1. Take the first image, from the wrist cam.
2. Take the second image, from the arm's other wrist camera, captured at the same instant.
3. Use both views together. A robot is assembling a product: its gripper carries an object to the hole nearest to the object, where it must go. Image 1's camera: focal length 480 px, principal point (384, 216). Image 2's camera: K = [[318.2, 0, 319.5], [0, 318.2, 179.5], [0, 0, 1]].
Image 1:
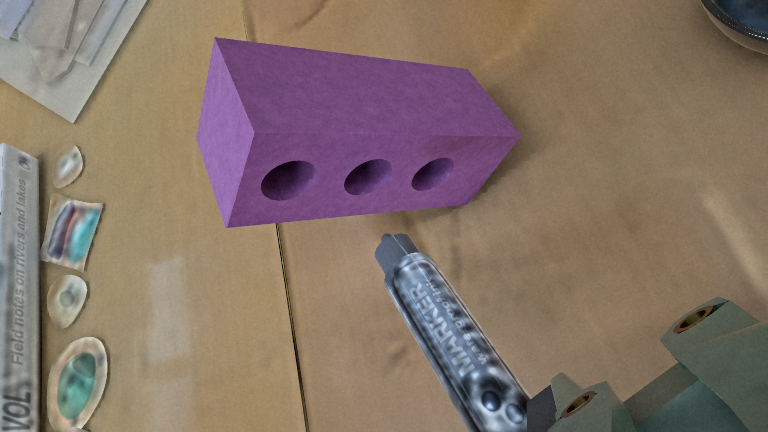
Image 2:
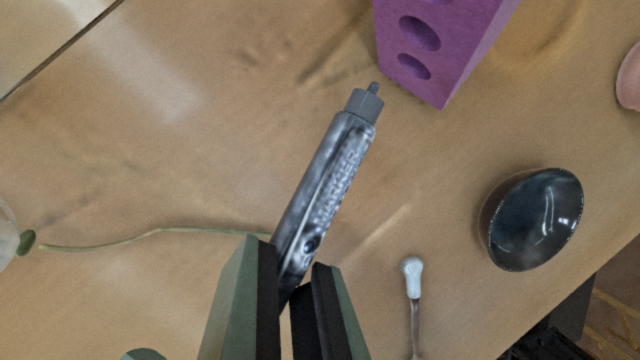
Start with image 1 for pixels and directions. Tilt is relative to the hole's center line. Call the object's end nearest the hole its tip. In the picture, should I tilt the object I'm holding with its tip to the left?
No
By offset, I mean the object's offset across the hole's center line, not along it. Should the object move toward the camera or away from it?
away
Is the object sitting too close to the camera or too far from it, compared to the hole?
Too close
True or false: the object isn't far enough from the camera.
True
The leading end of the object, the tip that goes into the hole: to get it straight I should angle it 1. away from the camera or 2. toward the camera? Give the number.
2
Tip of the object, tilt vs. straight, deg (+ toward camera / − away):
-11°
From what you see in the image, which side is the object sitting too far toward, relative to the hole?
The left
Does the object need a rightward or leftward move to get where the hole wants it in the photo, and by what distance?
Rightward, 5.2 mm
